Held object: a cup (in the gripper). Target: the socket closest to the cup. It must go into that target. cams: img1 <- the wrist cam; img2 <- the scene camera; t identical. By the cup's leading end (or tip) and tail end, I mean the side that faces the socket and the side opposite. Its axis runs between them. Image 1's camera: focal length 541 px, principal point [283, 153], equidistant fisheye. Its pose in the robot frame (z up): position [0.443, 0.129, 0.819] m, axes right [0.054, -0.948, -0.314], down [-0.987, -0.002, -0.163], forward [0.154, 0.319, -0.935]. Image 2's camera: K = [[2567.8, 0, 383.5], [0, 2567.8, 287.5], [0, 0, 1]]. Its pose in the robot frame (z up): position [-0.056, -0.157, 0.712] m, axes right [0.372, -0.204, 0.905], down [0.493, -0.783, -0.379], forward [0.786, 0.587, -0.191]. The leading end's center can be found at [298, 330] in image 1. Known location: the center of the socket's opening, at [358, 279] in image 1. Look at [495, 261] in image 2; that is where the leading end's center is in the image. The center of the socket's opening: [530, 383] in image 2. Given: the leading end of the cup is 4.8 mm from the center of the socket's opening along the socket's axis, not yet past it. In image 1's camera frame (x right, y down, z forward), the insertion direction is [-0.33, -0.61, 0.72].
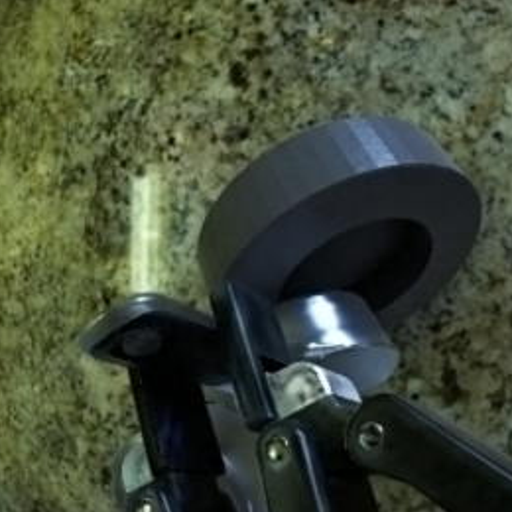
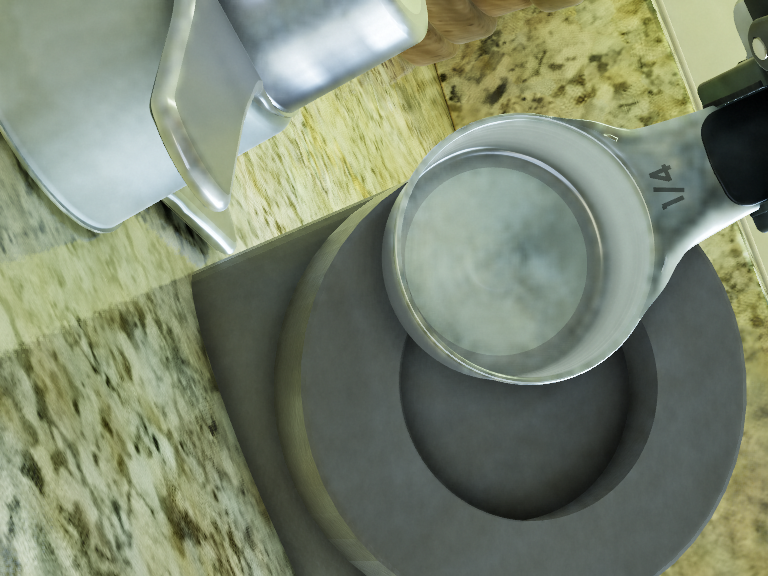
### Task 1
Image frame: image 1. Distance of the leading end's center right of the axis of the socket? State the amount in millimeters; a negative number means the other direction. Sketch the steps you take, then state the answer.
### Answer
Leading end at [298, 330], socket at [358, 279]
Gap along the axis ≈ 4.8 mm
Pushed straight in, it lands at [293, 320]
Its miss has a component of 76.3 px left
Scale that way ≈ 2.7 px/mm
Offset = 76.3 / 2.7 = 28.3 mm
So: -28.3
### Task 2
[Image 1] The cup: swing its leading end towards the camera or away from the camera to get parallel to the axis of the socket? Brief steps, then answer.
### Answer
If it were straight, the cup would be seen about 61° from end-on
It's seen about 65° from end-on
Its tail end leans 65 - 61 = 4° away from the camera, so its leading end points towards the camera
So: Away
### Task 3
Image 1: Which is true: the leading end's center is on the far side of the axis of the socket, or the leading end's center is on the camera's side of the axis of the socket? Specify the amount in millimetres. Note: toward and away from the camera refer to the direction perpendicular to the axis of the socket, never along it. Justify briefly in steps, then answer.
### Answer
Image 1: leading end at [298, 330], socket at [358, 279]
Image 2: leading end at [495, 261], socket at [530, 383]
Let g be the gap along the axis, d the offset away from image 1's camera, and s the offset to the right in image 1
s ≈ -28.3 mm
In image 1 it looks 6.2 mm out along the axis: 0.86 g + 0.51 d + 0.04 s = 6.2
In image 2 it looks -2.9 mm out along the axis: 0.34 g - 0.94 d - 0.06 s = -2.9
Solving: g = 4.6 mm, d = 6.6 mm
So: 6.6 mm to the far side
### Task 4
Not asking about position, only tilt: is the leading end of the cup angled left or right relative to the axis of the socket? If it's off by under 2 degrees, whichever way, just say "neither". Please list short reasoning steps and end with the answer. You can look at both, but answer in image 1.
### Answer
Leading end at [298, 330]
10 mm back along its center line: [307, 353]
If it were straight, that would be at [307, 352]
The difference has a component of 0.5 px left
At about 2.76 px/mm, that's 0.5 / 2.76 = 0.2 mm
Its tail end leans asin(0.2 / 10) = 1° that way, so its leading end points right
So: neither
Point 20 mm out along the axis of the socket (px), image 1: [382, 322]
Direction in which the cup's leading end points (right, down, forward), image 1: [-0.33, -0.65, 0.68]
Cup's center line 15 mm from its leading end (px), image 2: [513, 253]
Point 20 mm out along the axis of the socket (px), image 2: [560, 378]
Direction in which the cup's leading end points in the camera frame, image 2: [-0.23, 0.11, 0.97]
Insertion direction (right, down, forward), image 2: [-0.28, 0.09, 0.96]
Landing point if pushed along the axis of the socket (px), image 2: [489, 263]
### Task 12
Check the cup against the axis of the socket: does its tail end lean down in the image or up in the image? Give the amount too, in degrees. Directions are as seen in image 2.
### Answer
1 degree up
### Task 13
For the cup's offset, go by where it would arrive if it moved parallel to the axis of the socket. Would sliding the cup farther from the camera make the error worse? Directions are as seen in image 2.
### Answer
No
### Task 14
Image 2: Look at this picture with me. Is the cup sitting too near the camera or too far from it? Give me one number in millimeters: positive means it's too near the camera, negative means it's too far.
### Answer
+2.6 mm
